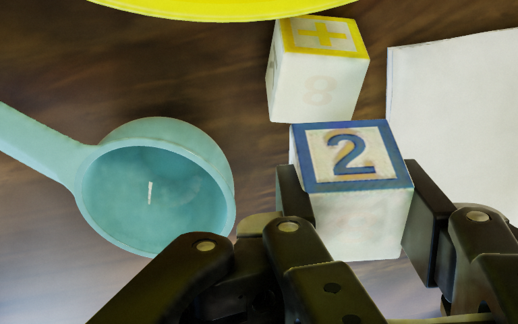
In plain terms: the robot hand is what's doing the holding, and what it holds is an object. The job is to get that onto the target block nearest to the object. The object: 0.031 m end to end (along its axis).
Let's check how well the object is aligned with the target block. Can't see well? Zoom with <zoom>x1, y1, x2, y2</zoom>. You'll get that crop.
<zoom>180, 30, 460, 310</zoom>
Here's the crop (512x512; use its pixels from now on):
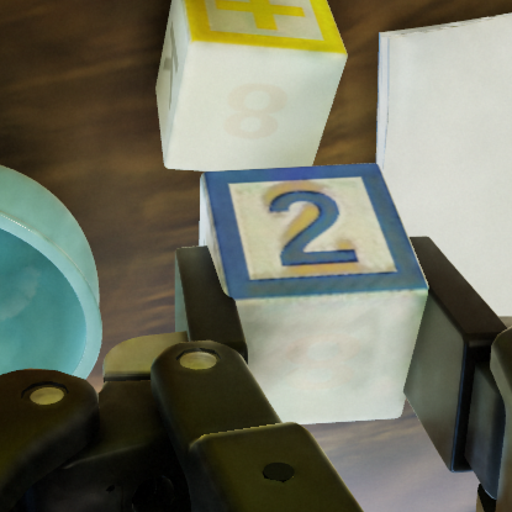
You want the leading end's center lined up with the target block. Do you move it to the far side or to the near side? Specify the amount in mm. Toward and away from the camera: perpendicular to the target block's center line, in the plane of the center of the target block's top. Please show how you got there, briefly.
Leading end at (283, 232), target block at (253, 114)
Gap along the axis ≈ 25.6 mm
Pushed straight on, it lands at (262, 142)
Its miss has a component of 29.4 px to the far side
Scale that way ≈ 4.18 px/mm
Offset = 29.4 / 4.18 = 7.0 mm
Final answer: near side, 7.0 mm
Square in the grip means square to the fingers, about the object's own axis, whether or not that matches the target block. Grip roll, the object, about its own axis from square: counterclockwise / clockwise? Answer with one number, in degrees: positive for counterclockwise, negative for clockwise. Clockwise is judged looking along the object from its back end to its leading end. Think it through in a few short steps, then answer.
Across its leading end, its midline runs from (198, 237) to (368, 226)
Square in the fingers, that would run from (198, 236) to (368, 227)
So it's rolled about 1° counterclockwise
Final answer: 1
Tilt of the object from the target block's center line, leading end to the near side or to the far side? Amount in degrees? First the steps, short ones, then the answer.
If it were straight, the object would be seen about 44° from end-on
It's seen about 43° from end-on
Its back end leans 44 - 43 = 1° to the near side, so its leading end points to the far side
Final answer: far side, 1°
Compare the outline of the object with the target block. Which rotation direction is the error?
Counterclockwise
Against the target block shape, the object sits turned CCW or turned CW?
CCW
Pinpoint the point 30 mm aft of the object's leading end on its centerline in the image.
(317, 362)
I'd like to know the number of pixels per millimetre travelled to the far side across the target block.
4.3
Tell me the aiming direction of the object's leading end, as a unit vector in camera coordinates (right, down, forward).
[-0.07, -0.67, 0.74]
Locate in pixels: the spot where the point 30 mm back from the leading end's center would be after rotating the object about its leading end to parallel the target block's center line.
(315, 363)
